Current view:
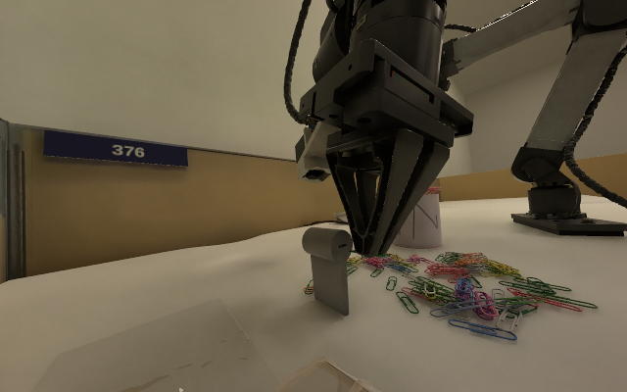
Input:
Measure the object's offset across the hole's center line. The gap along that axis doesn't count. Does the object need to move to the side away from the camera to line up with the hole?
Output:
No
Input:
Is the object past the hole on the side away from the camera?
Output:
Yes
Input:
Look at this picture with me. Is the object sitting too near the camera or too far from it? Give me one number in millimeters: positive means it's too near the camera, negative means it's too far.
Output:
-6.5 mm
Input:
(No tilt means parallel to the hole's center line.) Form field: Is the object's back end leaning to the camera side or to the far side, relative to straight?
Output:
The back end leans 7.8° to the camera side.
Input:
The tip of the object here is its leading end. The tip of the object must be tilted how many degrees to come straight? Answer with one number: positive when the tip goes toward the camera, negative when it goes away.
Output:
+7.8°
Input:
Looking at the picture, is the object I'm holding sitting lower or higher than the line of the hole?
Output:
lower
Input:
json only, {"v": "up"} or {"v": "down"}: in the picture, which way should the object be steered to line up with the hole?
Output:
{"v": "up"}
